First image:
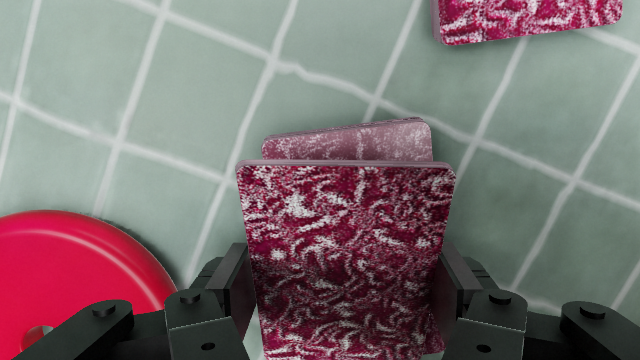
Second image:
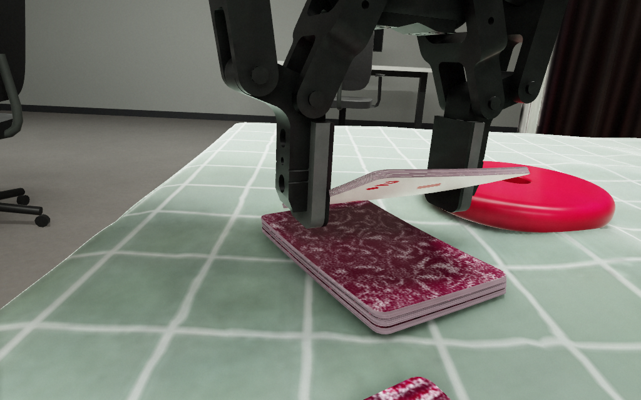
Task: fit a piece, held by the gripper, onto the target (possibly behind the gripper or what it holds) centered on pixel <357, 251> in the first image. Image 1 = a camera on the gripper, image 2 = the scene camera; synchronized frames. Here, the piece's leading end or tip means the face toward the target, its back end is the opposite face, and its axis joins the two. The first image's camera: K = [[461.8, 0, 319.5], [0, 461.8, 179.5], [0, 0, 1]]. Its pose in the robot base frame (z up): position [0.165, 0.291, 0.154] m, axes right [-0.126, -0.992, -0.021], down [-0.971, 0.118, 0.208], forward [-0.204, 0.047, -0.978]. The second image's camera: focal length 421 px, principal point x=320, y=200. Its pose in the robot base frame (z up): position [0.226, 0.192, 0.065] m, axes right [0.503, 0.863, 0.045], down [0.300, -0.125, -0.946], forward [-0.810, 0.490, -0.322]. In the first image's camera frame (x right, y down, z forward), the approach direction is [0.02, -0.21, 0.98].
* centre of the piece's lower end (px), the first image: x=342, y=272
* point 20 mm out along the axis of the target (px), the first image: x=361, y=273
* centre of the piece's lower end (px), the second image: x=386, y=195
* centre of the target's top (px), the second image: x=368, y=241
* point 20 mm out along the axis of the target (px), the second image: x=373, y=193
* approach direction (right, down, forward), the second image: [-0.05, 0.95, 0.32]
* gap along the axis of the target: 19 mm
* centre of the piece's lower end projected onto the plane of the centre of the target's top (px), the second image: x=381, y=239
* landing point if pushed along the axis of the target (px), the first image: x=340, y=251
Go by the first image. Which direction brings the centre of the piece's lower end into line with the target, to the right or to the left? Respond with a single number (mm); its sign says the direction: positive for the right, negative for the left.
6
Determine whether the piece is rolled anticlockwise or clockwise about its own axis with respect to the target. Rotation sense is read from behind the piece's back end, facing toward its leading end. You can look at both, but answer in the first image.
clockwise
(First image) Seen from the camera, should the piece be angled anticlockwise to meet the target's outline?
Yes
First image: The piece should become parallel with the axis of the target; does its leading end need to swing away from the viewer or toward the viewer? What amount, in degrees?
away, 24 deg
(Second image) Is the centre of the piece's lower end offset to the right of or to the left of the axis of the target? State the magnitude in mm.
right, 5 mm
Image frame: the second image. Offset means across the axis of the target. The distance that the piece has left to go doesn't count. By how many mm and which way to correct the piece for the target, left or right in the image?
5 mm left
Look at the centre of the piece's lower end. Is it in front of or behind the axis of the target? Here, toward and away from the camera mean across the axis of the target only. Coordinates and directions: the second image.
behind
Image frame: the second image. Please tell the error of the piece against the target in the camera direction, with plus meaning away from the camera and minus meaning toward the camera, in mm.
+3 mm
